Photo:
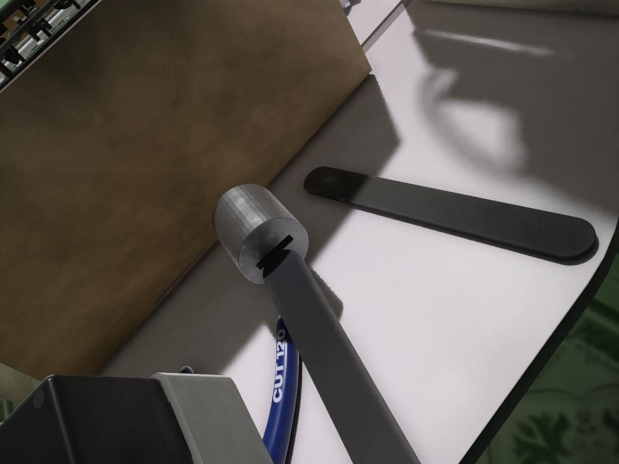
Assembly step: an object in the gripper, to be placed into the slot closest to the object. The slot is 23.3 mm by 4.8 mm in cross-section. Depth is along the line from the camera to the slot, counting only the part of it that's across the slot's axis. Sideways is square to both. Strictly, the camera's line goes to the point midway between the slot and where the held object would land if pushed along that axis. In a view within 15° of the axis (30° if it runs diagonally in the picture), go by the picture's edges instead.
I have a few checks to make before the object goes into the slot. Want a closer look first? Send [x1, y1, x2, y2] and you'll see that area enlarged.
[220, 180, 430, 390]
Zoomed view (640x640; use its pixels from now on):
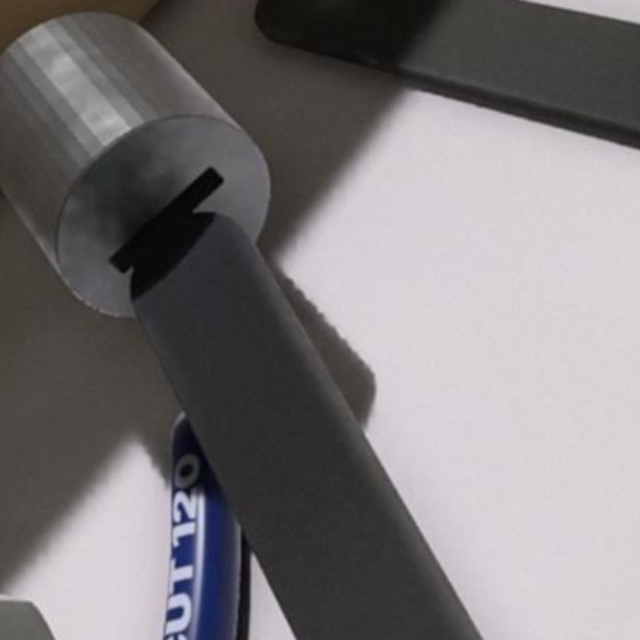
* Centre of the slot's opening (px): [166, 220]
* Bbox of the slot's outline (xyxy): [106, 164, 226, 275]
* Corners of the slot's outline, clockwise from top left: [106, 260], [211, 164], [226, 180], [122, 275]
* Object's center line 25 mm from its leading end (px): [227, 339]
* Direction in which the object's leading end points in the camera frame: [-0.41, -0.66, 0.63]
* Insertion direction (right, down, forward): [-0.46, -0.47, 0.75]
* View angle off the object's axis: 51.3 degrees
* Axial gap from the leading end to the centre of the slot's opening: 1 mm
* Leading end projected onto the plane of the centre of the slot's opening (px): [165, 225]

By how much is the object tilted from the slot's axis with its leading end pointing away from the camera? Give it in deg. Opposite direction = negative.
-10.1

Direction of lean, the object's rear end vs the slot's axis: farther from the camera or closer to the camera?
Farther

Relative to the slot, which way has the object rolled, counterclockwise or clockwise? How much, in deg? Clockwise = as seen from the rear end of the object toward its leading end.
0.7 degrees clockwise

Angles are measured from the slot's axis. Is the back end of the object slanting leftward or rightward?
It slants leftward.

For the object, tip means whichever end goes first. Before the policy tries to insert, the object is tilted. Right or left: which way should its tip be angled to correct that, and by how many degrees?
Left, 8.6 degrees
